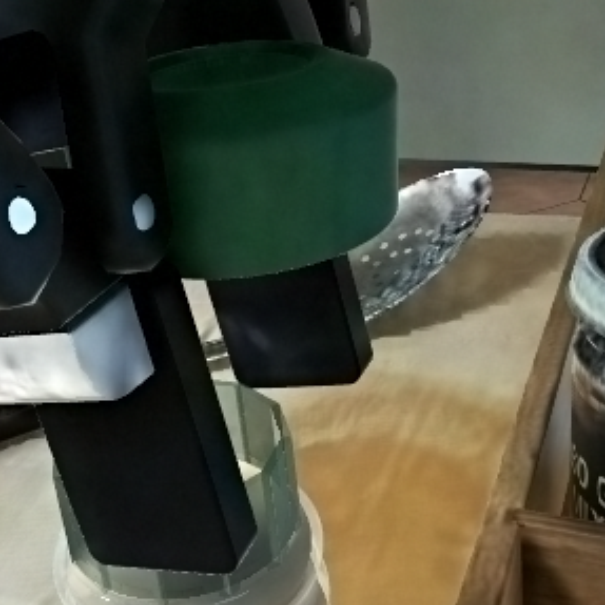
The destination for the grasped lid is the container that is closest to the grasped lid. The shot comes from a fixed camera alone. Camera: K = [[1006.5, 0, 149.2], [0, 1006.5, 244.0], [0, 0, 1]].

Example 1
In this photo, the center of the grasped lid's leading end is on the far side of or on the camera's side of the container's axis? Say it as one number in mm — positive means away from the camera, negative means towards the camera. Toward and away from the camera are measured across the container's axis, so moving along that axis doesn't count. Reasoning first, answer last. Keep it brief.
Lower end at (238, 215), container at (169, 439)
Gap along the axis ≈ 33.5 mm
Pushed straight on, it lands at (267, 437)
Its miss has a component of 11.6 px towards the camera
Scale that way ≈ 3.94 px/mm
Offset = 11.6 / 3.94 = 2.9 mm
=> -2.9
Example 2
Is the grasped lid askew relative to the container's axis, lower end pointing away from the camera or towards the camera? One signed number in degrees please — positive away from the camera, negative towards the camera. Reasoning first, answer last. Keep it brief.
Lower end at (238, 215)
10 mm back along its center line: (229, 140)
If it were straight, that would be at (228, 140)
The difference has a component of 0.1 px away from the camera
At about 2.35 px/mm, that's 0.1 / 2.35 = 0.0 mm
Its top leans asin(0.0 / 10) = 0° that way
=> 0
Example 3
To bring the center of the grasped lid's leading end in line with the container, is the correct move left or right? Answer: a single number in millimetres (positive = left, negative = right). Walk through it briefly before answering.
Lower end at (238, 215), container at (169, 439)
Gap along the axis ≈ 33.5 mm
Pushed straight on, it lands at (267, 437)
Its miss has a component of 96.8 px right
Scale that way ≈ 7.08 px/mm
Offset = 96.8 / 7.08 = 13.7 mm
=> 13.7
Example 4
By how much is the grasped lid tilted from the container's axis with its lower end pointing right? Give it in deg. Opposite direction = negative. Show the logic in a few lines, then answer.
Lower end at (238, 215)
10 mm back along its center line: (229, 140)
If it were straight, that would be at (228, 140)
The difference has a component of 1.3 px right
At about 8.1 px/mm, that's 1.3 / 8.1 = 0.2 mm
Its top leans asin(0.2 / 10) = 1° that way, so its lower end points left
=> -1
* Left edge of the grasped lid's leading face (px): (83, 236)
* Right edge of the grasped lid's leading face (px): (394, 193)
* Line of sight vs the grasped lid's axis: 69 deg
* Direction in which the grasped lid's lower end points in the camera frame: [0.14, 0.92, 0.37]
